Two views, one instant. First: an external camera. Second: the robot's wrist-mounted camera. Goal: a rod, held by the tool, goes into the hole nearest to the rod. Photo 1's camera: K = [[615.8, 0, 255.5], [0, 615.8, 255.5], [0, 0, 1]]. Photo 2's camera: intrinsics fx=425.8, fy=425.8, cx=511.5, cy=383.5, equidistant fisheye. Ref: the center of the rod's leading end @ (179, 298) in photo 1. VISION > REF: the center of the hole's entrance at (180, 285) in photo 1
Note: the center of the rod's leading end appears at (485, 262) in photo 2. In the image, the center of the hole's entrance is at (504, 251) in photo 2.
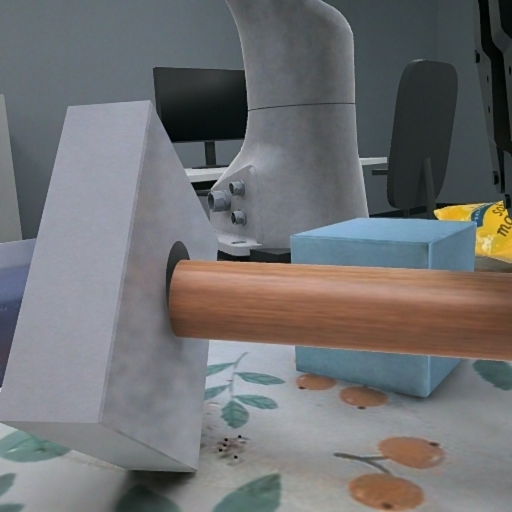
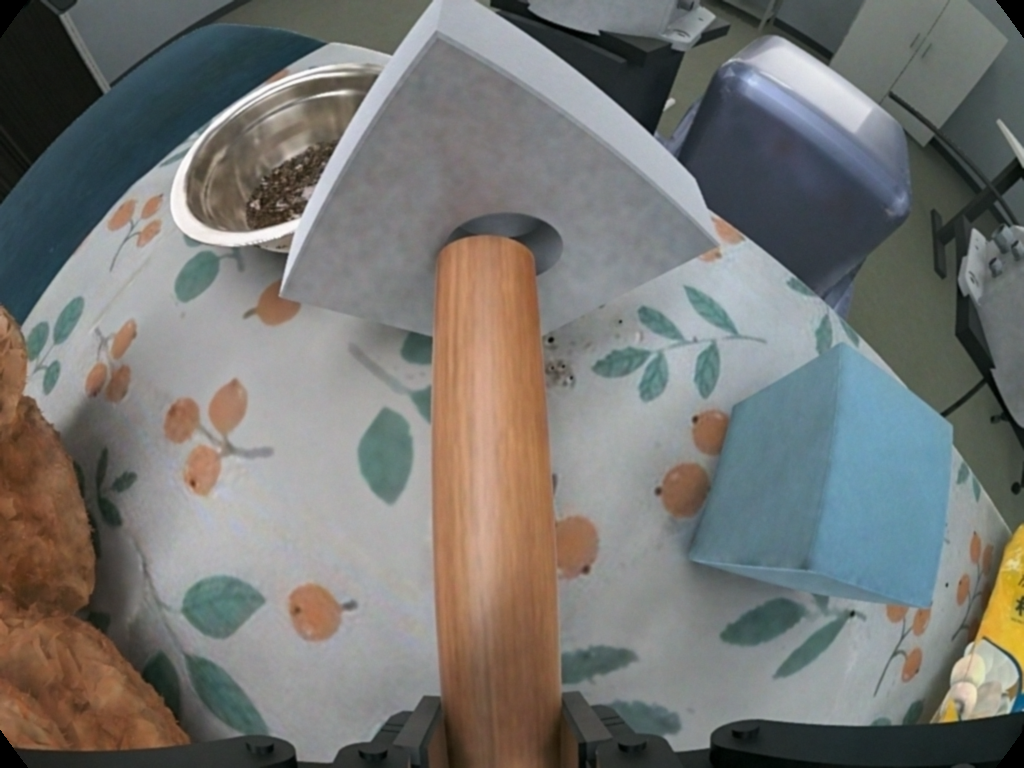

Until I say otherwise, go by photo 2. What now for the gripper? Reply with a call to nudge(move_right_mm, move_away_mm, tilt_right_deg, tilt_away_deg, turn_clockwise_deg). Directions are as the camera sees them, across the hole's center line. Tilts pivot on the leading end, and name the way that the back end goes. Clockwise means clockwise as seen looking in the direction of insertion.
nudge(4.9, -3.0, 1, -4, 0)
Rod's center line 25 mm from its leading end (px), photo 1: (254, 302)
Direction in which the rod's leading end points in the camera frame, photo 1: [-0.98, -0.05, 0.17]
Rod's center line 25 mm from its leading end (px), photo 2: (487, 352)
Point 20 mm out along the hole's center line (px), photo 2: (507, 319)
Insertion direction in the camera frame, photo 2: [-0.05, -0.94, 0.33]
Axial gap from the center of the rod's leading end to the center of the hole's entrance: 1.1 mm
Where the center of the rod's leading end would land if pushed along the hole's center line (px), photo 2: (485, 258)
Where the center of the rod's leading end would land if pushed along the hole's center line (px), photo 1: (176, 298)
